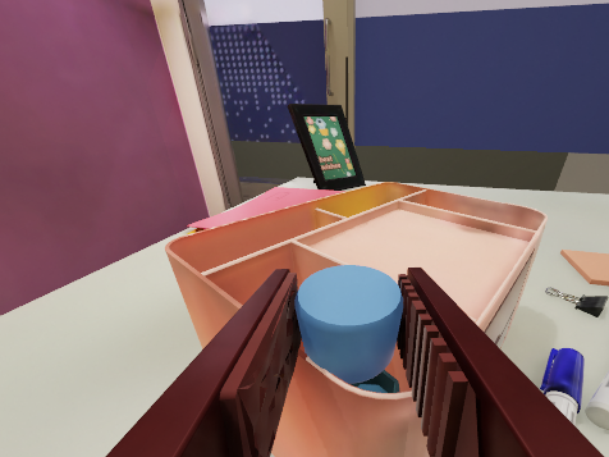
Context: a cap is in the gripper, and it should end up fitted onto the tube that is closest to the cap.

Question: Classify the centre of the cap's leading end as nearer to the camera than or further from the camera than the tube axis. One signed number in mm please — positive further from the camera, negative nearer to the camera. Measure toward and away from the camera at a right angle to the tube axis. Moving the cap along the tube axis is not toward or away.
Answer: -0.7

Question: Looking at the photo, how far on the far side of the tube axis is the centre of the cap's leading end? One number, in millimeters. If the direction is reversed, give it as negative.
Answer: -0.7
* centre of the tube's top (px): (371, 390)
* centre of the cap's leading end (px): (349, 348)
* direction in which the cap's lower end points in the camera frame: [-0.01, 0.85, 0.53]
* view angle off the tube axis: 36.3°
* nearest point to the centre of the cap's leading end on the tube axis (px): (373, 347)
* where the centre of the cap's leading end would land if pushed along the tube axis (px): (349, 390)
